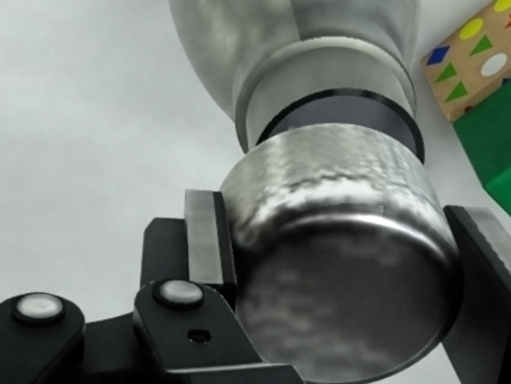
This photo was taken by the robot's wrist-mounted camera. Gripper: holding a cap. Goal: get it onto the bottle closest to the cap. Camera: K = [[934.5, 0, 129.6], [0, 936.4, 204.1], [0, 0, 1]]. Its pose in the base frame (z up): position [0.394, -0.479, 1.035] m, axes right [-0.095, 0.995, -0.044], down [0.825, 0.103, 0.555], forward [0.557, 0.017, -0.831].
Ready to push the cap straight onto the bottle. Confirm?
Not yet. Shift the cap 4.9 mm right and 2.3 mm toward the camera. Then slide it straight on.
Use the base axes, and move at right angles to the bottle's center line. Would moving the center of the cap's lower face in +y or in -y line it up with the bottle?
+y
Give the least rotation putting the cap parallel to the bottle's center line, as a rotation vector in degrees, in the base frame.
[0, -1, 0]
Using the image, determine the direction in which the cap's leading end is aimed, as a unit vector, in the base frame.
[-0.02, 0.00, -1.00]
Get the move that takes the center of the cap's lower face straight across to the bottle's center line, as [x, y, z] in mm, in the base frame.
[-4.1, 3.6, 0.0]
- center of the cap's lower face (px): [321, 213]
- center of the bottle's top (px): [337, 165]
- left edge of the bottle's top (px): [252, 185]
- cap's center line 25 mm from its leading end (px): [340, 305]
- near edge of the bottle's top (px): [319, 90]
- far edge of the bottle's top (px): [353, 232]
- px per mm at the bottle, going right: 5.5
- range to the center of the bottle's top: 18.0 cm
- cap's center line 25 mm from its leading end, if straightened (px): [341, 303]
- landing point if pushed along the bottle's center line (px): [313, 181]
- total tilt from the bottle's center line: 1 degree
